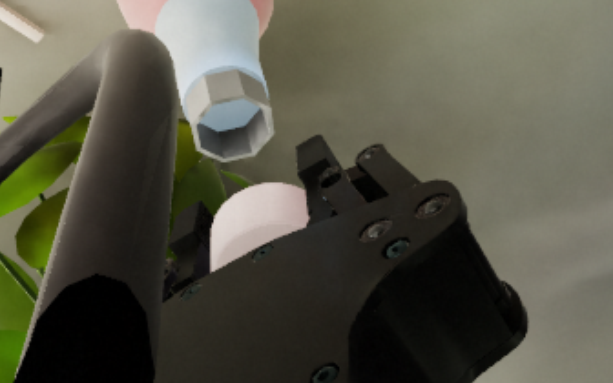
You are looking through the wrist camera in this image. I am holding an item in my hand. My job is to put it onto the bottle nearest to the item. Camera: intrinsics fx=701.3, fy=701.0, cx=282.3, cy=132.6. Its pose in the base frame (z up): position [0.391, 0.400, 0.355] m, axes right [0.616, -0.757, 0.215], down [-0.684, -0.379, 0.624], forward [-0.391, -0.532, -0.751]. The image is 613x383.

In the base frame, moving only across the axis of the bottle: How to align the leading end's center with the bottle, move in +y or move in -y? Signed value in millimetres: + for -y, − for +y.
-5.1
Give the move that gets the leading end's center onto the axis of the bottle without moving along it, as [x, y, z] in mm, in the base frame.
[1.3, 5.1, 0.0]
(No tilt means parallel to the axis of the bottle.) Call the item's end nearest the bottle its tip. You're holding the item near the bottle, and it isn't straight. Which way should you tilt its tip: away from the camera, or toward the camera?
toward
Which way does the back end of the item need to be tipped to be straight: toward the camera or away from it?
The back end needs to be tipped away from the camera.
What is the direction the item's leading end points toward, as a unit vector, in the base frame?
[-0.09, -0.23, -0.97]
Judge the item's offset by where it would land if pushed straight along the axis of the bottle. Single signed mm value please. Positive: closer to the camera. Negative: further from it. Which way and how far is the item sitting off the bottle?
-4.7
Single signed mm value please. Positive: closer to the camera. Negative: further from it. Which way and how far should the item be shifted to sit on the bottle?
4.7
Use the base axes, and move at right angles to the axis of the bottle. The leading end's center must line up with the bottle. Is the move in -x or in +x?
+x
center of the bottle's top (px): (233, 129)
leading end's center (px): (271, 234)
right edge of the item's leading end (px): (330, 220)
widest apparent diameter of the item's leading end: 121 px
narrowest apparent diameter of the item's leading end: 99 px
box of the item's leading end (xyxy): [210, 182, 330, 281]
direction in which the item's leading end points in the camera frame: [-0.09, -0.46, 0.89]
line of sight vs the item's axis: 36 deg
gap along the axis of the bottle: 37.3 mm
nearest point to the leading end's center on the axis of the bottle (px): (258, 224)
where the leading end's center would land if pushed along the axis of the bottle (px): (244, 139)
